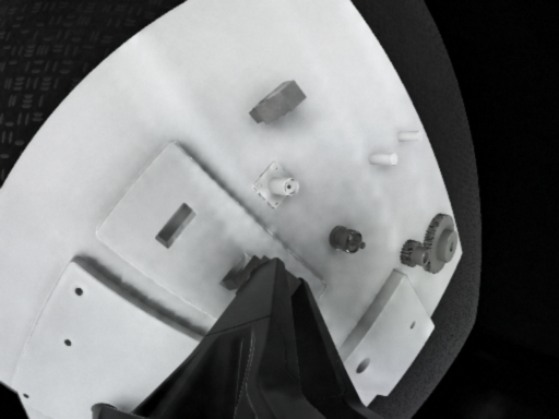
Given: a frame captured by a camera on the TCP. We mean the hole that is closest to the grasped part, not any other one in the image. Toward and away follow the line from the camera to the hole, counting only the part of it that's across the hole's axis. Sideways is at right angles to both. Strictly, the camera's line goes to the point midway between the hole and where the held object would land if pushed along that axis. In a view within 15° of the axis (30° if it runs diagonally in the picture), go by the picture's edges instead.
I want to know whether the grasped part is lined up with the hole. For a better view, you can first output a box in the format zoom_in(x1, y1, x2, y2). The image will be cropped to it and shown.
zoom_in(180, 220, 290, 330)
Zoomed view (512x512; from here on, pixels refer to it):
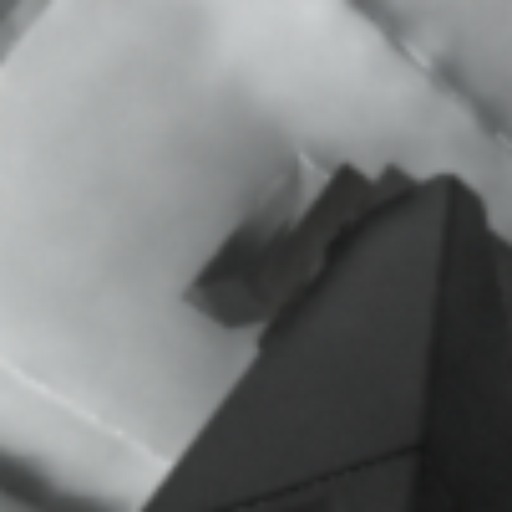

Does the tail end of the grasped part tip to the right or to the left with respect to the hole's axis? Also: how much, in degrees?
Right, 1°

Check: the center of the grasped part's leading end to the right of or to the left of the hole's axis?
Right

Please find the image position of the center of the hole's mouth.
(273, 251)

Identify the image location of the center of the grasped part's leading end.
(323, 246)

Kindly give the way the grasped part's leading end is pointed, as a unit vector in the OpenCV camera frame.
[-0.50, -0.13, 0.86]

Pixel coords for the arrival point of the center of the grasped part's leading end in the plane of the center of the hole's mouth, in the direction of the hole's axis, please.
(317, 241)

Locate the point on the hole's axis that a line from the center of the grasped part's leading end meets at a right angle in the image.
(279, 257)
